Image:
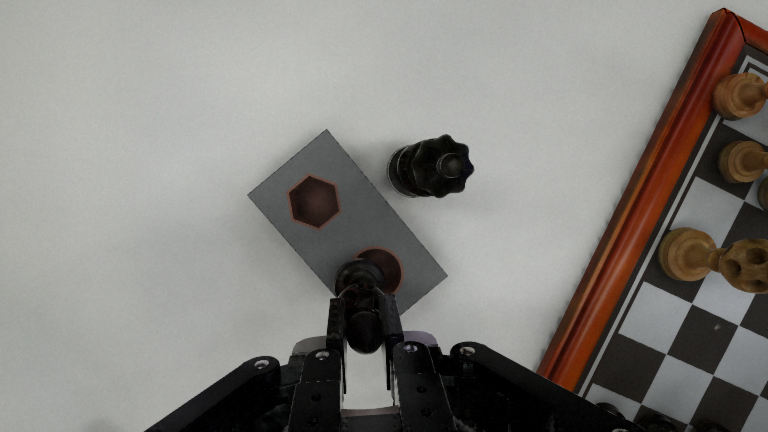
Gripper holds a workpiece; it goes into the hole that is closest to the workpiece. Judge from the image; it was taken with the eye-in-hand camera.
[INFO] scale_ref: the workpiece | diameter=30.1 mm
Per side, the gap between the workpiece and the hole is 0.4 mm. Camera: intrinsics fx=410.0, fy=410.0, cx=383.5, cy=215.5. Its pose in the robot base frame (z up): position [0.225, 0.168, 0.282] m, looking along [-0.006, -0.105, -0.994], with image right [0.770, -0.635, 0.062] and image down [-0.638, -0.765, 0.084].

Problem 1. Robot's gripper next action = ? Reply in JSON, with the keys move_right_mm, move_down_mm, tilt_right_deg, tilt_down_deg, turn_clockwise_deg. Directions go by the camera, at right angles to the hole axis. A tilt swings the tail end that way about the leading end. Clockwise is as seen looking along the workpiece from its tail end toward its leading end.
{"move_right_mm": 9.2, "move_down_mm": -3.8, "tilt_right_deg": 0, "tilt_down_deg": -3, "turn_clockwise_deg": 0}

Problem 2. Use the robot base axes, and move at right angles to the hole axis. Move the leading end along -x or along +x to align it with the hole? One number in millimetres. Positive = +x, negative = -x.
+9.5

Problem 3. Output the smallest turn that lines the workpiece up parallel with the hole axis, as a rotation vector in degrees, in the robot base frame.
[-2, 2, 0]

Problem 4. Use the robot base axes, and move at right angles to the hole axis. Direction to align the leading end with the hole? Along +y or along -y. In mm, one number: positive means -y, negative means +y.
+2.9

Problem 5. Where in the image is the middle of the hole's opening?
(375, 274)

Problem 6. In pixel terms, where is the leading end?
(360, 282)

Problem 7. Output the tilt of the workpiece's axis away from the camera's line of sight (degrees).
17°

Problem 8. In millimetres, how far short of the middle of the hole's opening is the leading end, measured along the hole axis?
Hard to tell when looking along the axis: probably 0 to 25 mm. A side view would help.

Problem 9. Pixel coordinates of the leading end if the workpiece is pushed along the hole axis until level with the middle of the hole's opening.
(360, 280)
